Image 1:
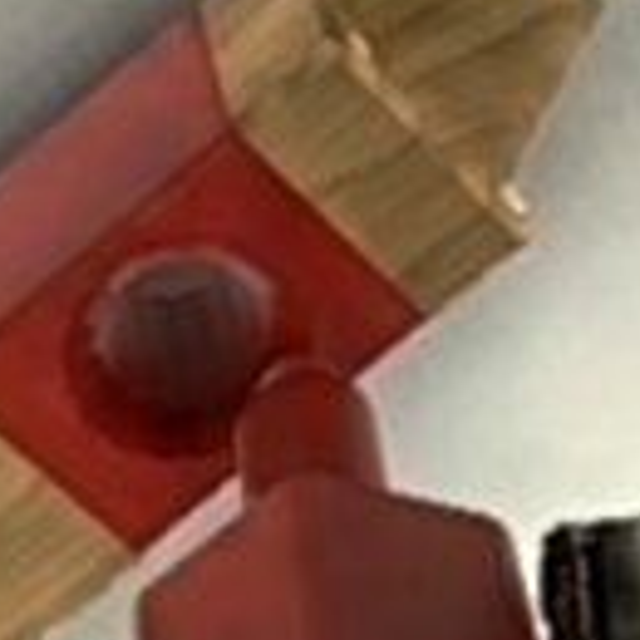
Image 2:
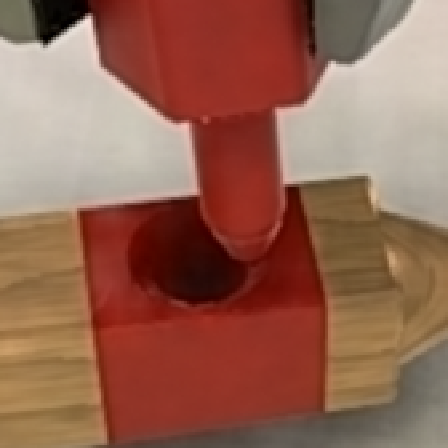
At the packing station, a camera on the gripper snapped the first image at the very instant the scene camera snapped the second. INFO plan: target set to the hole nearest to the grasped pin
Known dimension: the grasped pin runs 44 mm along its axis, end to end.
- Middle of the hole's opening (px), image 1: [188, 353]
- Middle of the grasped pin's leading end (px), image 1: [298, 378]
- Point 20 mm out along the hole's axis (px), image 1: [236, 570]
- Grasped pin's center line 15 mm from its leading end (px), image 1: [324, 547]
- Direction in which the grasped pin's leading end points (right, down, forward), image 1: [-0.16, -0.46, 0.87]
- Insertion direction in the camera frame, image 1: [-0.22, -0.44, 0.87]
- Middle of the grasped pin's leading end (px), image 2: [248, 249]
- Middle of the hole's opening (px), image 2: [199, 252]
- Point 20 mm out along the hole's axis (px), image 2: [189, 81]
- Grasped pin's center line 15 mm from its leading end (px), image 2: [233, 119]
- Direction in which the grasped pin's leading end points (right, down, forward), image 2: [-0.03, 0.69, 0.72]
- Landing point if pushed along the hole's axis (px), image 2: [249, 275]
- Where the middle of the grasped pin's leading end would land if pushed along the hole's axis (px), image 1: [290, 346]
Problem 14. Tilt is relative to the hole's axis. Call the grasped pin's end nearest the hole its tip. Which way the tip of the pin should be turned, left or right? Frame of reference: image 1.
It should be turned to the left.
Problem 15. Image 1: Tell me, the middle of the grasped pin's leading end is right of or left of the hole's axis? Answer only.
Right
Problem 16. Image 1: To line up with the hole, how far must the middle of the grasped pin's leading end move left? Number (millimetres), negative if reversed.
5.0
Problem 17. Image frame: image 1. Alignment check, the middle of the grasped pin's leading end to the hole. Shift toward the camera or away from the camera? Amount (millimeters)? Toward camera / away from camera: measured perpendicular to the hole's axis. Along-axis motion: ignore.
Toward, 1.1 mm
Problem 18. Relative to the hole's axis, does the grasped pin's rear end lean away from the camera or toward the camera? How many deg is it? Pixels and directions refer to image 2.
Away, 1°
